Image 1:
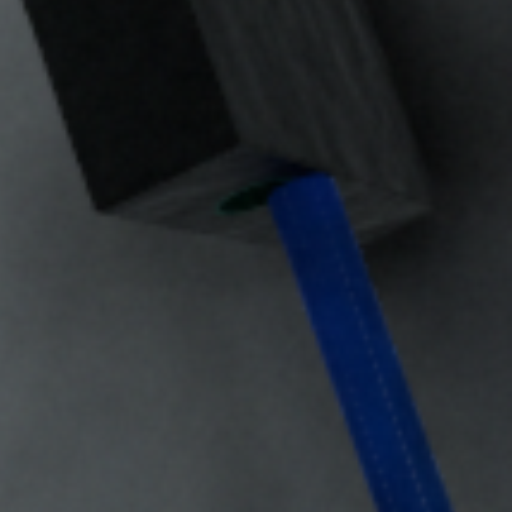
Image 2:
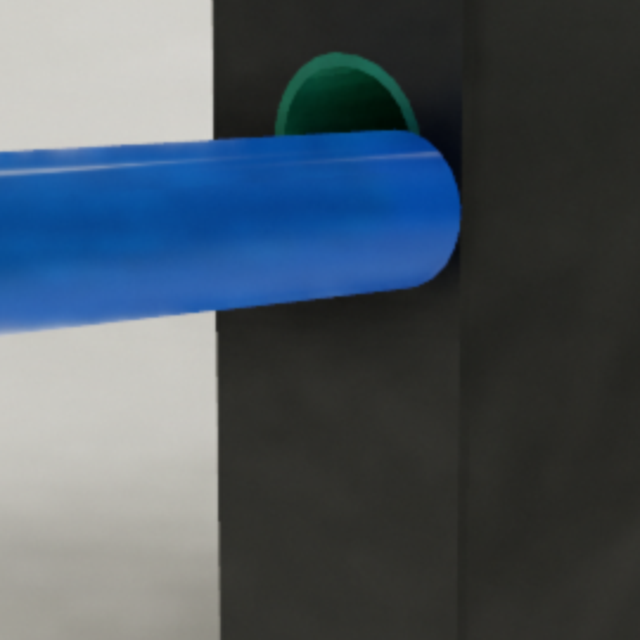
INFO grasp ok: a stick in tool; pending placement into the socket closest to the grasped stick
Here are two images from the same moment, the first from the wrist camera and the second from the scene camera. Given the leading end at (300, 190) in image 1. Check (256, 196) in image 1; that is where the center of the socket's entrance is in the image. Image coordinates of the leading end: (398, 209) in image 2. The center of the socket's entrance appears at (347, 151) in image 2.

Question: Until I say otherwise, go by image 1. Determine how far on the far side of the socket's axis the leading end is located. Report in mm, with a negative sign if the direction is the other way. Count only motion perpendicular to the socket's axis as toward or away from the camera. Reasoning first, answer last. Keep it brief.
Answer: Image 1: leading end at (300, 190), socket at (256, 196)
Image 2: leading end at (398, 209), socket at (347, 151)
Let g be the gap along the axis, d the offset away from image 1's camera, and s the offset to the right in image 1
s ≈ 4.9 mm
In image 1 it looks 1.0 mm out along the axis: 0.96 g + 0.27 d = 1.0
In image 2 it looks 3.3 mm across the axis (down is positive): 0.82 d + 0.57 s = 3.3
Solving: g = 0.9 mm, d = 0.6 mm
So: +0.6
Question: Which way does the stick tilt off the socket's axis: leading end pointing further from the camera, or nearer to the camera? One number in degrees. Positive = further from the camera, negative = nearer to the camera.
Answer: +5
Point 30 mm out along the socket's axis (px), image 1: (344, 442)
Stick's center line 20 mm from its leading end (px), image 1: (359, 349)
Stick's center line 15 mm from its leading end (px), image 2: (190, 228)
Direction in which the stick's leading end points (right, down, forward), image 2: [0.66, -0.13, 0.74]
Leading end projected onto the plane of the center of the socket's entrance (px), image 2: (409, 207)
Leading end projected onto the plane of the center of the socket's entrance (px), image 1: (298, 184)
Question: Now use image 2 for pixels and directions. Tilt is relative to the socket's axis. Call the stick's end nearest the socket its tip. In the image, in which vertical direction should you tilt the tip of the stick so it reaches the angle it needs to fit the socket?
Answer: Up
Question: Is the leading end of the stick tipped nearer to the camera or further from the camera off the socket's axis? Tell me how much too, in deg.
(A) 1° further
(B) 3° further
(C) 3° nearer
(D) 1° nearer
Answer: B
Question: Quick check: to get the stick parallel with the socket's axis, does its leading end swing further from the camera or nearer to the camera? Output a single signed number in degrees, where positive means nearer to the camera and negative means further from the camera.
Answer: +3
